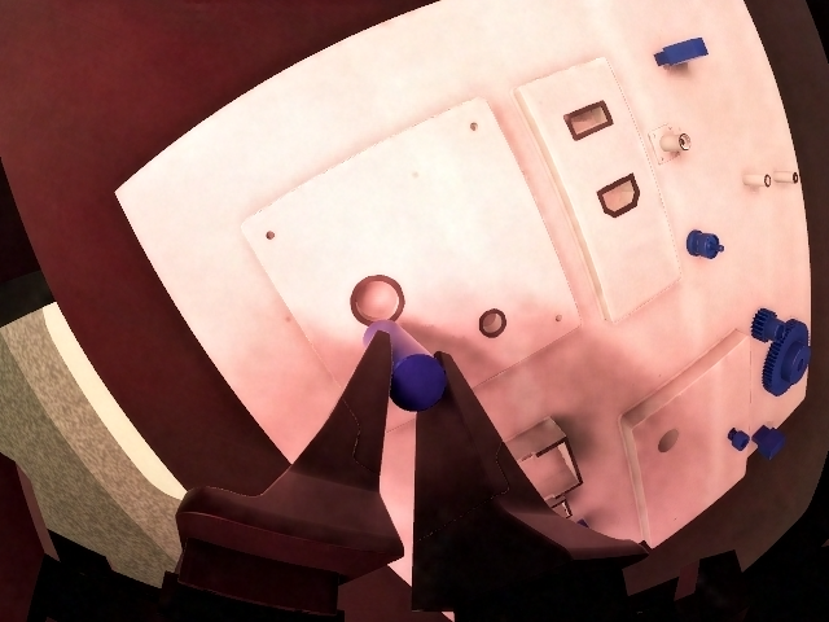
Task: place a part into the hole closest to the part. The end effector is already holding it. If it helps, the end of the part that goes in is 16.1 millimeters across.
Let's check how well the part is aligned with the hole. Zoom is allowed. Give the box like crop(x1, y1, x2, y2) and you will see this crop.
crop(270, 190, 520, 440)
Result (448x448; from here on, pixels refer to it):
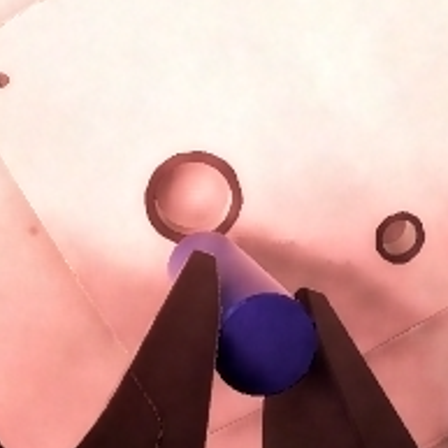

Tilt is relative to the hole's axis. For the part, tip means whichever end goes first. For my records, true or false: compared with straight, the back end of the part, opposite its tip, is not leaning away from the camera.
True

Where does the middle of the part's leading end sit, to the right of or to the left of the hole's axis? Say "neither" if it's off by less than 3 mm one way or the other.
neither

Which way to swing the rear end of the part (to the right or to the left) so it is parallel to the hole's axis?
Left

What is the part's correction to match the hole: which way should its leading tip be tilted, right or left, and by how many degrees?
Right, 8 degrees

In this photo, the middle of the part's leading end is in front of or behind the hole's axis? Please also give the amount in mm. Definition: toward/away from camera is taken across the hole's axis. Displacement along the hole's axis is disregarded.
Behind, 11.5 mm

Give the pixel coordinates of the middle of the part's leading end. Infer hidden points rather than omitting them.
[204, 268]

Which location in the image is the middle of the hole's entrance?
[193, 200]

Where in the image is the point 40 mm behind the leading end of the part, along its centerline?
[250, 325]

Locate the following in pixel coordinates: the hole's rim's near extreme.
[188, 162]

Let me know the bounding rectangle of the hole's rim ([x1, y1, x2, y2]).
[155, 162, 231, 236]

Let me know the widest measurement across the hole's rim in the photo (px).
77 px

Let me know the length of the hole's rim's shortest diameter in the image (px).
73 px

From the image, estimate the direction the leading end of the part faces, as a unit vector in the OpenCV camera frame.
[-0.25, -0.15, 0.96]

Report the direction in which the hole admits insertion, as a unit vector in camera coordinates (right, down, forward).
[-0.13, -0.28, 0.95]

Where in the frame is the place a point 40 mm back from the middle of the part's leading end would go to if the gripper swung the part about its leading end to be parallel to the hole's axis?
[218, 356]

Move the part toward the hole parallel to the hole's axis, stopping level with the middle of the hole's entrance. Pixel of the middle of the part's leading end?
[201, 248]
